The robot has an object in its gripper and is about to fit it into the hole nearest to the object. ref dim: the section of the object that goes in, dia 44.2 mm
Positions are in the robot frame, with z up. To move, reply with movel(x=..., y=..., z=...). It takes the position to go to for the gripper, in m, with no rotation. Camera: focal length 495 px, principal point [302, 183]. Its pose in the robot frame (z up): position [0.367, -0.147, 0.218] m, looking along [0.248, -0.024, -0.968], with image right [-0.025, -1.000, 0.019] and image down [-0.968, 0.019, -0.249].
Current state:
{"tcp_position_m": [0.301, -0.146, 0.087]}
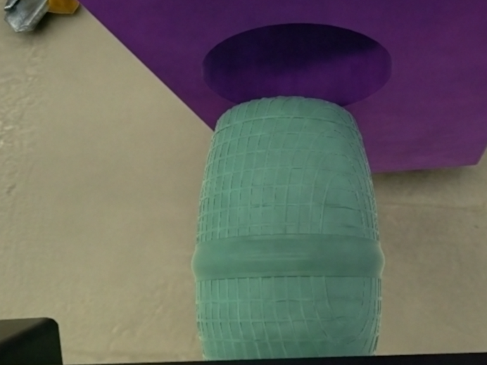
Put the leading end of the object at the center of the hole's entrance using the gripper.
movel(x=0.310, y=-0.149, z=0.093)
